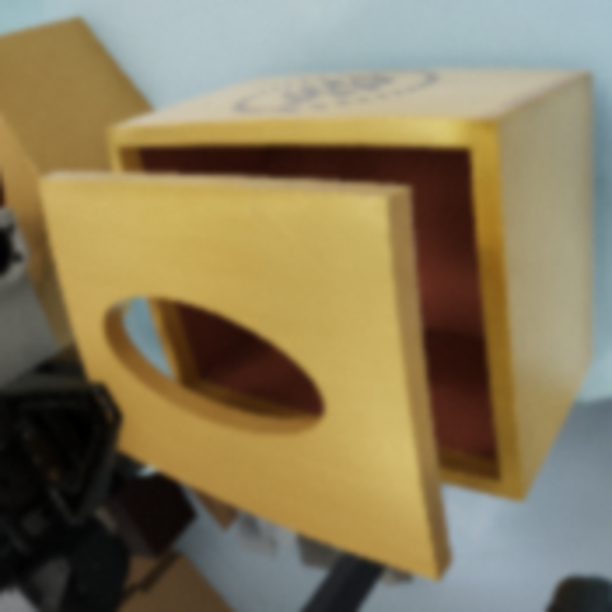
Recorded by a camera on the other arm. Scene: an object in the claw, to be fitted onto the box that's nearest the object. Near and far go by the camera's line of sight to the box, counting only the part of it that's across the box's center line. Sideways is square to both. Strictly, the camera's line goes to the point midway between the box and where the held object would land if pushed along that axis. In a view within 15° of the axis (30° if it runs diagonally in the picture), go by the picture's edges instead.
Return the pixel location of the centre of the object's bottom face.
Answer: (215, 352)

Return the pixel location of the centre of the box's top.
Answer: (279, 305)

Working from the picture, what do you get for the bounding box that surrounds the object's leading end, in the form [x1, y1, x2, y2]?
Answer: [59, 170, 453, 560]

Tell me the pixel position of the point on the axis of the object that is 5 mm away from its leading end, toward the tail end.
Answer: (203, 360)

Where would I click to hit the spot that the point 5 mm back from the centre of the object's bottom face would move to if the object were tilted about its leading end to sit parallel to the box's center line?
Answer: (204, 361)

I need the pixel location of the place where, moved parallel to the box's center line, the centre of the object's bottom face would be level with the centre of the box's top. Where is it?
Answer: (279, 304)

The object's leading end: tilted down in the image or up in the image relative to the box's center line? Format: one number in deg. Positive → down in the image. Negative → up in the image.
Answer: +3

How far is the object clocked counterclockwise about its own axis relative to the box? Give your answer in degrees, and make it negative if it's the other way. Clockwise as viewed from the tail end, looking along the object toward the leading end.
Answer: 0

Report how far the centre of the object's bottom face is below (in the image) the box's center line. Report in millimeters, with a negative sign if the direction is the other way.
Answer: -0.2

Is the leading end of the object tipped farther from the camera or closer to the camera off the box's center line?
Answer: Farther

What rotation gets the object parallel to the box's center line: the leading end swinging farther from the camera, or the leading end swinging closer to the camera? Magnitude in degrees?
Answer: Closer, 2°
